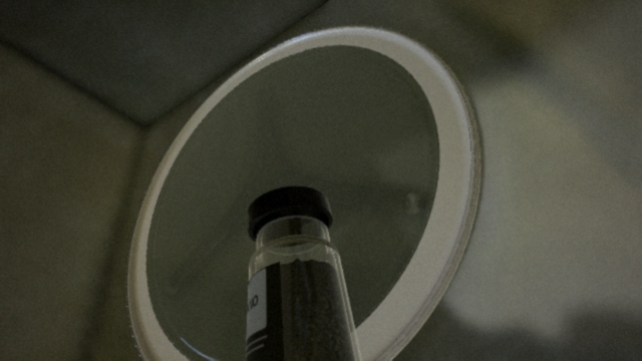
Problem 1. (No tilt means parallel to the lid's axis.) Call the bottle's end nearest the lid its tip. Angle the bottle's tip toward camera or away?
toward
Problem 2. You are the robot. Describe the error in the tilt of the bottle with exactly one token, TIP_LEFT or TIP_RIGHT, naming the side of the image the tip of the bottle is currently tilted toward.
TIP_RIGHT
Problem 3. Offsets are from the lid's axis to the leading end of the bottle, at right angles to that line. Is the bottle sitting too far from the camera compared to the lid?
Yes
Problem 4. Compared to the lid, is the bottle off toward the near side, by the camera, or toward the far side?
Toward the far side, 2.4 mm.
